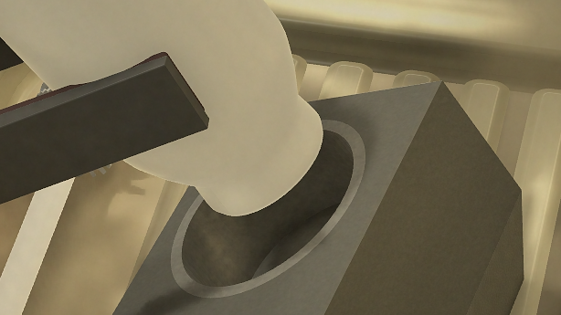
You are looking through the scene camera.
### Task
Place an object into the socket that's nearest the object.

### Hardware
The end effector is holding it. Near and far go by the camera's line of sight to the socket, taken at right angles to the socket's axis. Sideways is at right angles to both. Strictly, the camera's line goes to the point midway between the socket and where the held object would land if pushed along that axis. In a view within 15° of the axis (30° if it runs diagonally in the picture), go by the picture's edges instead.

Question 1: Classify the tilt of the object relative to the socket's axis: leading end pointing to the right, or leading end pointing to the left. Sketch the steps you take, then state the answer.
Leading end at [267, 163]
50 mm back along its center line: [148, 31]
If it were straight, that would be at [152, 27]
The difference has a component of 5.7 px to the left
At about 4.1 px/mm, that's 5.7 / 4.1 = 1.4 mm
Its rear end leans asin(1.4 / 50) = 2° that way, so its leading end points to the right
Final answer: right
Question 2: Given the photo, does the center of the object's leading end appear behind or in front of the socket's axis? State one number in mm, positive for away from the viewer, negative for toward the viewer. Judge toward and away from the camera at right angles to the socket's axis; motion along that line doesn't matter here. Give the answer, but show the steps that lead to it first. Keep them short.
Leading end at [267, 163], socket at [265, 205]
Gap along the axis ≈ 8.5 mm
Pushed straight in, it lands at [285, 185]
Its miss has a component of 2.7 px away from the viewer
Scale that way ≈ 1.93 px/mm
Offset = 2.7 / 1.93 = 1.4 mm
Final answer: 1.4
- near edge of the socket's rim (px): [301, 248]
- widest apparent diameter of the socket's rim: 207 px
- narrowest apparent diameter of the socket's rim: 105 px
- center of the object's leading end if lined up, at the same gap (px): [247, 184]
